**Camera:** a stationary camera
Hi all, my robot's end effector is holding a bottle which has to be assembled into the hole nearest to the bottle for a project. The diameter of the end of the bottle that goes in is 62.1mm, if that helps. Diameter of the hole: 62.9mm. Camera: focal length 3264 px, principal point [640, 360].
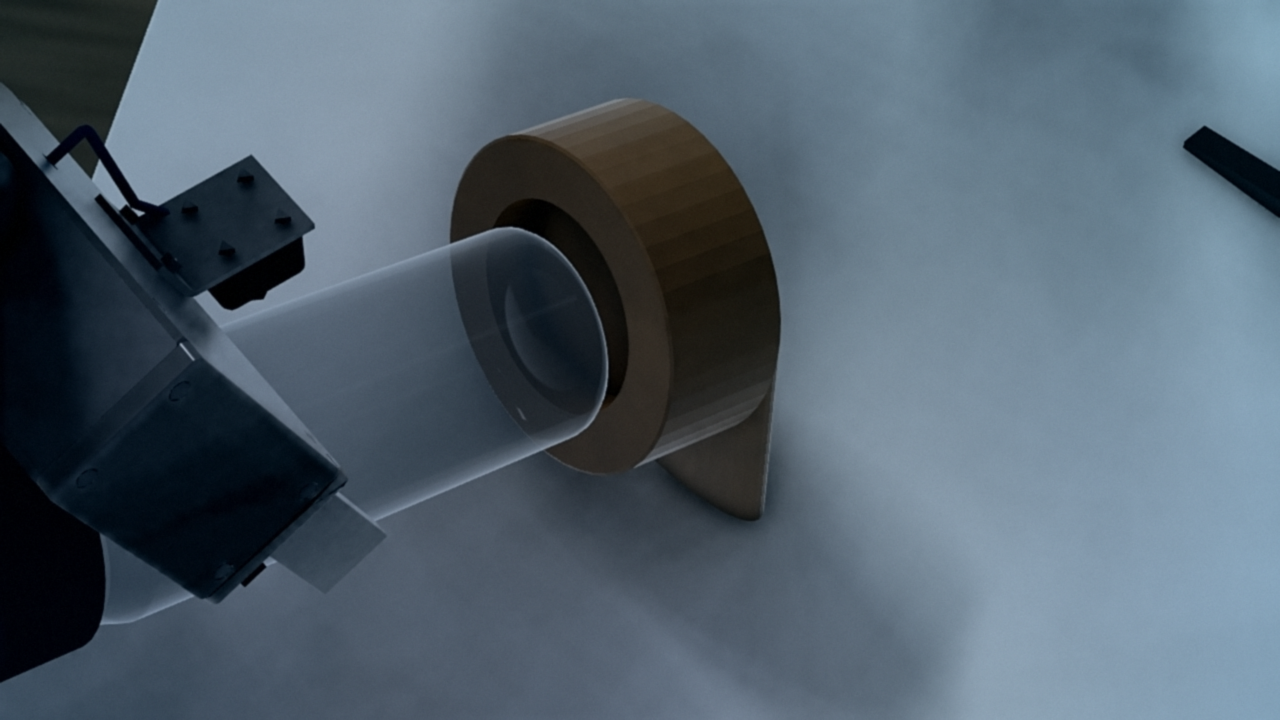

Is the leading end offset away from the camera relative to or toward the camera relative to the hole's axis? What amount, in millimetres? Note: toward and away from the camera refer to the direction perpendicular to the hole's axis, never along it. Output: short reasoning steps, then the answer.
Leading end at [545, 328], hole at [555, 307]
Gap along the axis ≈ 1.3 mm
Pushed straight in, it lands at [548, 327]
Its miss has a component of 13.4 px away from the camera
Scale that way ≈ 1.99 px/mm
Offset = 13.4 / 1.99 = 6.7 mm
Final answer: 6.7 mm away
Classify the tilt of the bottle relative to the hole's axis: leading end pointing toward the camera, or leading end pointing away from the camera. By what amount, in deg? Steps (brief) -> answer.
Leading end at [545, 328]
50 mm back along its center line: [402, 383]
If it were straight, that would be at [401, 383]
The difference has a component of 0.8 px toward the camera
At about 1.89 px/mm, that's 0.8 / 1.89 = 0.4 mm
Its tail end leans asin(0.4 / 50) = 0° that way
Final answer: 0°
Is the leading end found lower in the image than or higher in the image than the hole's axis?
Lower
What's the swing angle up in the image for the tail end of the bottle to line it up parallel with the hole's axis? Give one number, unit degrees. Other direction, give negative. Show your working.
Leading end at [545, 328]
50 mm back along its center line: [402, 383]
If it were straight, that would be at [401, 383]
The difference has a component of 1.2 px down in the image
At about 3.69 px/mm, that's 1.2 / 3.69 = 0.3 mm
Its tail end leans asin(0.3 / 50) = 0° that way
Final answer: 0
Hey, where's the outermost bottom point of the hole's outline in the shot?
[595, 413]
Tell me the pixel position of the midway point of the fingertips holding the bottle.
[271, 467]
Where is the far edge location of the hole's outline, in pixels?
[498, 329]
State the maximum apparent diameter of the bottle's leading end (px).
206
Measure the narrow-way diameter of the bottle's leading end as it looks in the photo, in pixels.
115
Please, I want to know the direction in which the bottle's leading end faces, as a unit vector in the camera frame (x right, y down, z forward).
[0.76, -0.31, 0.58]
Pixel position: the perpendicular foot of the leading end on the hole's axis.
[552, 308]
